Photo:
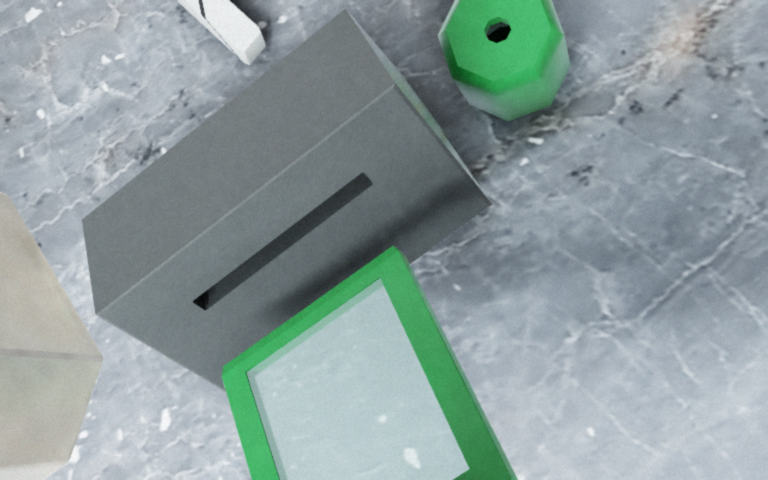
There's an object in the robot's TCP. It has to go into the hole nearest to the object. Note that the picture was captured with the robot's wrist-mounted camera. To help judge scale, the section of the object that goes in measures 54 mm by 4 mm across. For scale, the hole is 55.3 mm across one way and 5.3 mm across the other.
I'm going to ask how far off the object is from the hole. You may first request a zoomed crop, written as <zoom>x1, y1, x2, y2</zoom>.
<zoom>120, 30, 570, 480</zoom>
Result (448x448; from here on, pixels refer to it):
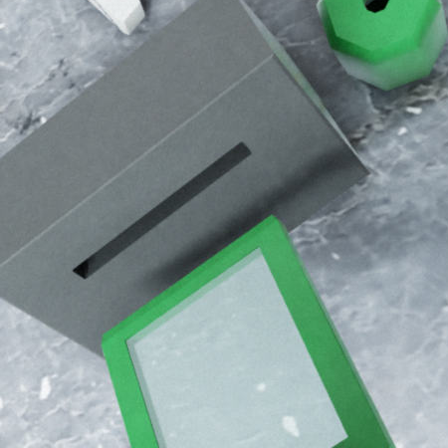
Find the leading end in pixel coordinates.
(187, 277)
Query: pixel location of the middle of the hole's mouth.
(161, 212)
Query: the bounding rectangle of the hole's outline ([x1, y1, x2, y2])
[71, 141, 252, 279]
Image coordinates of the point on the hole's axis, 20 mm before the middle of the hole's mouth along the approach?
(182, 266)
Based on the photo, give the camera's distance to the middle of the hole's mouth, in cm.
22.0 cm
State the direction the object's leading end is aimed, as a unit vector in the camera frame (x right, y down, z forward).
[-0.35, -0.72, 0.60]
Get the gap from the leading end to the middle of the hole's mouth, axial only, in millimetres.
20.2
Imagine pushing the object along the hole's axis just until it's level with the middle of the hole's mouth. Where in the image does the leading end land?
(166, 223)
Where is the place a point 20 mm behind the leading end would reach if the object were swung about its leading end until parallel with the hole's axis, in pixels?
(211, 339)
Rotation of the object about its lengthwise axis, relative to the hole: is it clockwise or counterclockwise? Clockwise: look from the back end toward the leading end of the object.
counterclockwise
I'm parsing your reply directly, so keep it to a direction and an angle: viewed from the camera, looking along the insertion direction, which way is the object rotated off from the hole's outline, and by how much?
counterclockwise 2°
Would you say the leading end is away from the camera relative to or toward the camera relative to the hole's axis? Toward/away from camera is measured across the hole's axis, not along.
away
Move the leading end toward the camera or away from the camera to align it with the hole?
toward
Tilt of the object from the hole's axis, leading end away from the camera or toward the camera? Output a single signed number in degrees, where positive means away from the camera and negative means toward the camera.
-7
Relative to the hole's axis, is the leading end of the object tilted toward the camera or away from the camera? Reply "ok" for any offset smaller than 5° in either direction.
toward
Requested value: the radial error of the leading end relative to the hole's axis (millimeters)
4.2
